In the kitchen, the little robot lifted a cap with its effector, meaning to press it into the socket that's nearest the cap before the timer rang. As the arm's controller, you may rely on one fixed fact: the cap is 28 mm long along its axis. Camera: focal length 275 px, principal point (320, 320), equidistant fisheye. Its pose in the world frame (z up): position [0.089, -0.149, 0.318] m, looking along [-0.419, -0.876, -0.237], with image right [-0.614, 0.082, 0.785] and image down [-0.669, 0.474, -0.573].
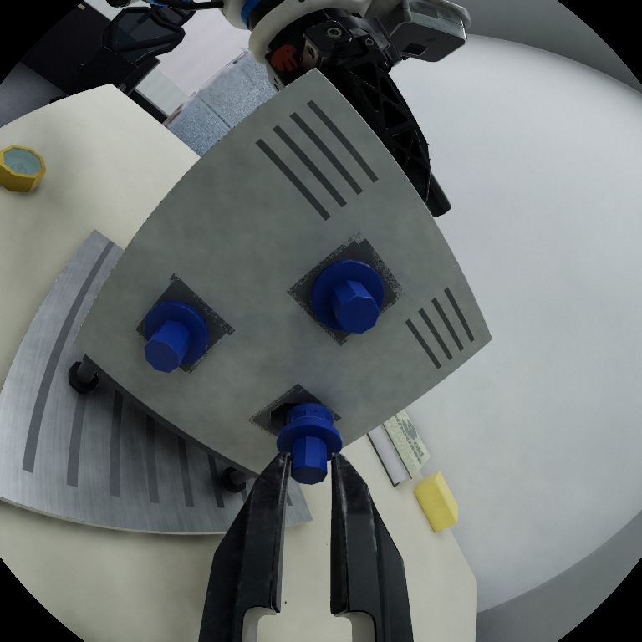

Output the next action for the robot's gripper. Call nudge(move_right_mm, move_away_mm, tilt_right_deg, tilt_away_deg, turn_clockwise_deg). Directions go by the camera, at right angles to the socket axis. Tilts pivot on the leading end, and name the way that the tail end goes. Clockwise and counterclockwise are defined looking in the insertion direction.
nudge(-6.9, 5.1, 6, 2, 0)
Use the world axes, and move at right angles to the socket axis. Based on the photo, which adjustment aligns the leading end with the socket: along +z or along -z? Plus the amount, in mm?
8.5 mm -z
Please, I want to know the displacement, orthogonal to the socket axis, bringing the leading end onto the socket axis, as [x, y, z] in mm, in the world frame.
[0.0, 0.5, -8.5]
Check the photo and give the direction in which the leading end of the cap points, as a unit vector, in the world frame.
[-0.09, -1.00, 0.01]
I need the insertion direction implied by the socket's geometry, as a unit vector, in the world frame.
[0.00, -1.00, -0.06]
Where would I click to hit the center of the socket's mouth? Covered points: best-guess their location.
(293, 420)
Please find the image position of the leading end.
(309, 416)
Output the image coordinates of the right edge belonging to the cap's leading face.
(331, 415)
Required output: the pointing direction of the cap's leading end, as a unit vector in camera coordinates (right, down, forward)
[-0.02, -0.41, 0.91]
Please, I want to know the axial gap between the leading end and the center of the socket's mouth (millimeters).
3.3
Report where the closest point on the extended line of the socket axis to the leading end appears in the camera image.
(293, 426)
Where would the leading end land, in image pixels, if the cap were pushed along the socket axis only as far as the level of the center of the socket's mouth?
(309, 410)
